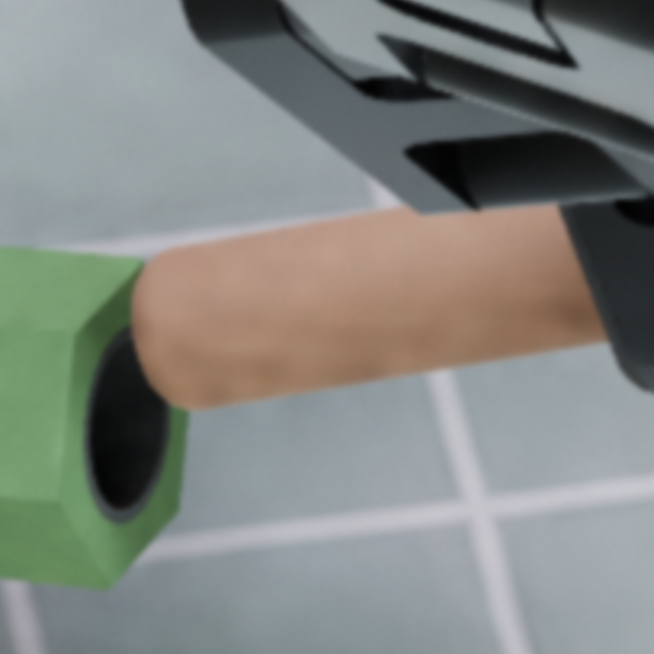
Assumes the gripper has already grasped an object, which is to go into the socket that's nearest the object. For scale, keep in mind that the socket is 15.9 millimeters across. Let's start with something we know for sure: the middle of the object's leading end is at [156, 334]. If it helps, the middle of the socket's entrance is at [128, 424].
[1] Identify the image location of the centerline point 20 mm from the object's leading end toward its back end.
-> [353, 300]
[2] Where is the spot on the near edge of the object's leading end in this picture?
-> [122, 330]
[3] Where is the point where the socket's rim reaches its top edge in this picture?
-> [136, 338]
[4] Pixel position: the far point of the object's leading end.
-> [190, 337]
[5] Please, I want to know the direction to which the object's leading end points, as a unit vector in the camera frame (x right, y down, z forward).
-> [-0.89, 0.15, 0.43]
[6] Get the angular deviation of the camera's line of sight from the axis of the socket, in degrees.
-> 64.6
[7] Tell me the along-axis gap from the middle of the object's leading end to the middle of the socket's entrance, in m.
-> 0.0046
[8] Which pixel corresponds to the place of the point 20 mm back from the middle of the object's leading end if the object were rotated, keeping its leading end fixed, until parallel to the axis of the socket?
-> [356, 352]
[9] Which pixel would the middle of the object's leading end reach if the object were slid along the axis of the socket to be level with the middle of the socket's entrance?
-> [111, 330]
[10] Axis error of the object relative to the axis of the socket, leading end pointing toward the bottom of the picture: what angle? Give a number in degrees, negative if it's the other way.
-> 13.6
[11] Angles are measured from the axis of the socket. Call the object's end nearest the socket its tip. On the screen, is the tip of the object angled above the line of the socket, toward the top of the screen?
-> No
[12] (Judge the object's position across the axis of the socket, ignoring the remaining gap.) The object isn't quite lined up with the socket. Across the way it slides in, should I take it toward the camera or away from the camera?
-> away
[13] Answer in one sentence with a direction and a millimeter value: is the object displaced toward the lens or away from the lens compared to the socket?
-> It is displaced 5.5 mm toward the lens.
